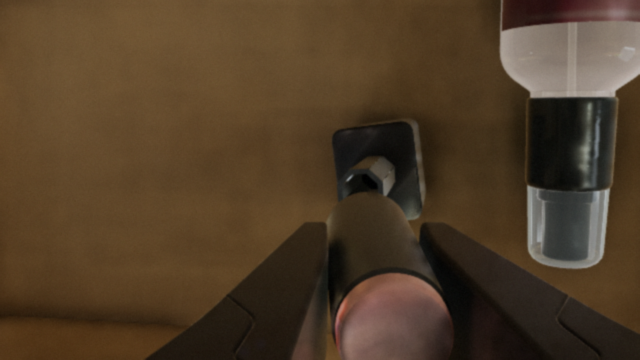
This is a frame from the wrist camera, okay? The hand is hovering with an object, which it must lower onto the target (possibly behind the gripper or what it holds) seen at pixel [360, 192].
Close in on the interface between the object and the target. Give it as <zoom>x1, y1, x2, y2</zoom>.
<zoom>250, 120, 470, 340</zoom>
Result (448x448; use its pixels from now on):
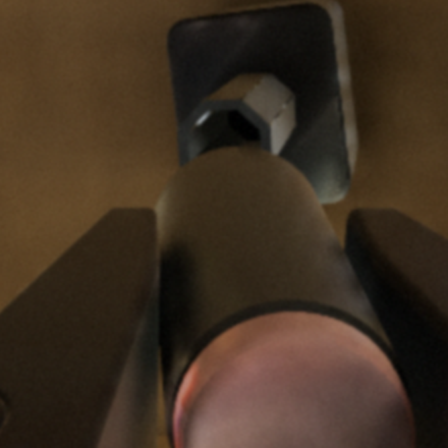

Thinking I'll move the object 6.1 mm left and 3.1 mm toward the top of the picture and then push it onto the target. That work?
No. Tilt the object's rear end 12° left and 5° toward the top of the picture, pivoting on its leading end. Then make that move, and guide it straight on.

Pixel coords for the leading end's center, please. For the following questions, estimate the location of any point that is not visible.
(237, 230)

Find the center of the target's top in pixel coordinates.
(224, 146)

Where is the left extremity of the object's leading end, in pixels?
(151, 231)

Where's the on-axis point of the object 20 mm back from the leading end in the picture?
(256, 299)

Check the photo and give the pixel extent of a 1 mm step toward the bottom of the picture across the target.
7.7

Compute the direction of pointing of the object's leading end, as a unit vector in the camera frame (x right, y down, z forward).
[-0.01, -0.21, 0.98]

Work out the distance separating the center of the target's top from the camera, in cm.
16.1 cm

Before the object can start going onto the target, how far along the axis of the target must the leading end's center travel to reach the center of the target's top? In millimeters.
Hard to tell when looking along the axis: probably 28 to 45 mm. A look from the side would help.

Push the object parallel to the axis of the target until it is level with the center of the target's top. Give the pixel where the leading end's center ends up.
(271, 171)

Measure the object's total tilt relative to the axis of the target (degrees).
13
